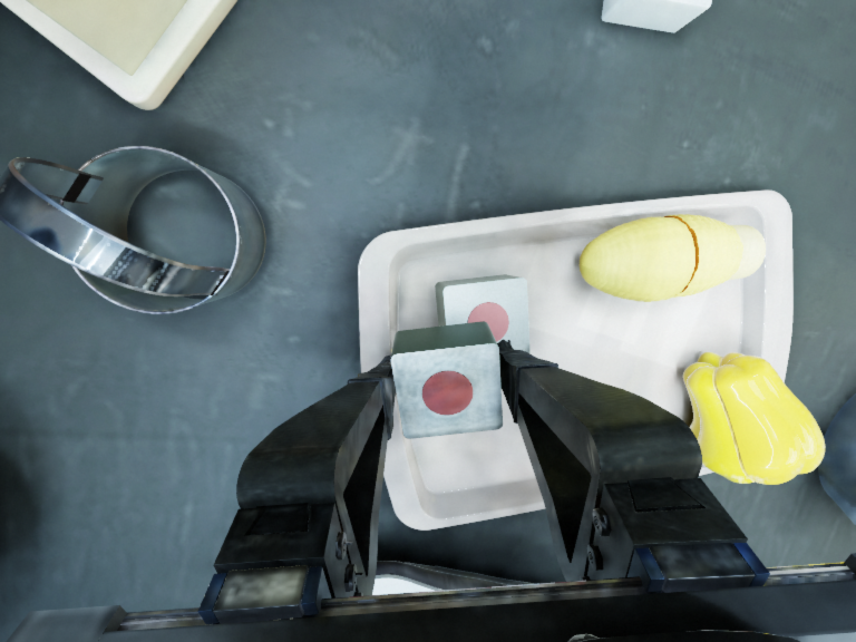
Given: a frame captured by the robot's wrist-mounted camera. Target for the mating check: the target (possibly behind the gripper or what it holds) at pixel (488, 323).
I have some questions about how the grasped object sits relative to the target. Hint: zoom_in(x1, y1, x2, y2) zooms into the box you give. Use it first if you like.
zoom_in(330, 260, 610, 540)
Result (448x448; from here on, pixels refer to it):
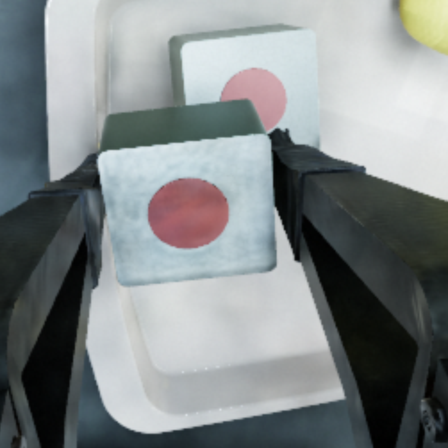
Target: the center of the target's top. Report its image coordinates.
x=253, y=102
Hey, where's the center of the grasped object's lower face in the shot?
x=184, y=169
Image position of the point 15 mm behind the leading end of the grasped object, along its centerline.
x=188, y=199
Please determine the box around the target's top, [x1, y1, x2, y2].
[180, 27, 322, 175]
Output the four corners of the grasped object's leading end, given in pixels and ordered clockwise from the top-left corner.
x=102, y=113, x=253, y=96, x=260, y=220, x=122, y=235
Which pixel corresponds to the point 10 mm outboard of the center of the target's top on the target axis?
x=265, y=110
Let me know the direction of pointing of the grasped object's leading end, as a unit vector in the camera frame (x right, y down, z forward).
[-0.02, -0.36, 0.93]
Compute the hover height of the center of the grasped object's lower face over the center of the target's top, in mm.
6.0
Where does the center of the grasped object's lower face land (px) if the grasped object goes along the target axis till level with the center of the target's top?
x=180, y=162
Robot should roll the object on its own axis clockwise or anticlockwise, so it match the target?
clockwise
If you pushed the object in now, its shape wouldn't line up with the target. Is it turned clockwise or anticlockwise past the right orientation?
It's turned anticlockwise past it.
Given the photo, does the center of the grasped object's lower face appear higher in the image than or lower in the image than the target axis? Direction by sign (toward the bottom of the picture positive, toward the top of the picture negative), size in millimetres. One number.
15.8
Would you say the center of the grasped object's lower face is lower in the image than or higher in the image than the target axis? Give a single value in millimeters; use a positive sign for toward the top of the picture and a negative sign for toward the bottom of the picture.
-15.8
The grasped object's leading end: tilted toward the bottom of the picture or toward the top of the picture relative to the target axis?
up
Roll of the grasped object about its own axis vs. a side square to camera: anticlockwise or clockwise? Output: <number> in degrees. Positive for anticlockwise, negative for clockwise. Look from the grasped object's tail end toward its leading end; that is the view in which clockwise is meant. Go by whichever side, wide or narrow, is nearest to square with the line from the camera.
-1.1
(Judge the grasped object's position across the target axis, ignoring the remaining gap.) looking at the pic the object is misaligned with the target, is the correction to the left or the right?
to the right
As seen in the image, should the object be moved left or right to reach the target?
Right
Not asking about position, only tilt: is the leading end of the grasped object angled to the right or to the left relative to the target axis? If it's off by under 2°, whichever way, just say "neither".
right
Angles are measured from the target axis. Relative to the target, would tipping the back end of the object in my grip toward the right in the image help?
Yes
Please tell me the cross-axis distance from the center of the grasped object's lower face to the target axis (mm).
25.3
